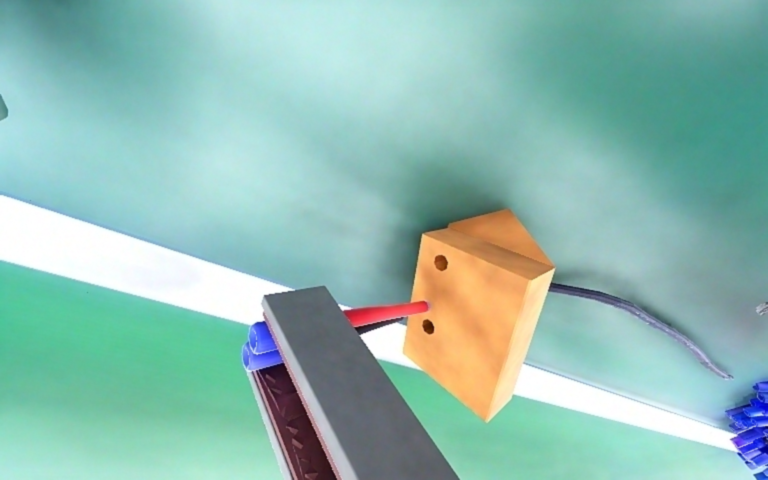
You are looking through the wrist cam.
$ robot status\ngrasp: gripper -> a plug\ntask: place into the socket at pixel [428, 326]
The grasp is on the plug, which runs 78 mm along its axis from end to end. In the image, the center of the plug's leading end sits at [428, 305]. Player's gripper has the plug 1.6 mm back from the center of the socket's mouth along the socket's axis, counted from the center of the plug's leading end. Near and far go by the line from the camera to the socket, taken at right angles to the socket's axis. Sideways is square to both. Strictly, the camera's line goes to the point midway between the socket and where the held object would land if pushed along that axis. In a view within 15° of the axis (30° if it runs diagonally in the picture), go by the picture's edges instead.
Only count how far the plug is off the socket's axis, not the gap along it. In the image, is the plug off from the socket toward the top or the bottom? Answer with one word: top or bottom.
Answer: top
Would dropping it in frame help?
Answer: Yes
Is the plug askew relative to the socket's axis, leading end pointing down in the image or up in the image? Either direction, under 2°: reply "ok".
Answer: Down
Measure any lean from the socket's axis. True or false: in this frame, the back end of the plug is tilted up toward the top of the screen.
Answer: True
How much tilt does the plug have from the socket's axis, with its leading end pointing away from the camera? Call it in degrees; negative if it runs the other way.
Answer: 4
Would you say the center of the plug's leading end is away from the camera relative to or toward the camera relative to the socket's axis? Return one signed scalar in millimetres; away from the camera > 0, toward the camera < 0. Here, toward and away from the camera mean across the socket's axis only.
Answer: -7.9
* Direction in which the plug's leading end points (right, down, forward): [0.75, -0.01, 0.67]
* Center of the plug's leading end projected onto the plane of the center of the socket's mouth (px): [430, 304]
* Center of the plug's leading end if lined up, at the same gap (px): [426, 328]
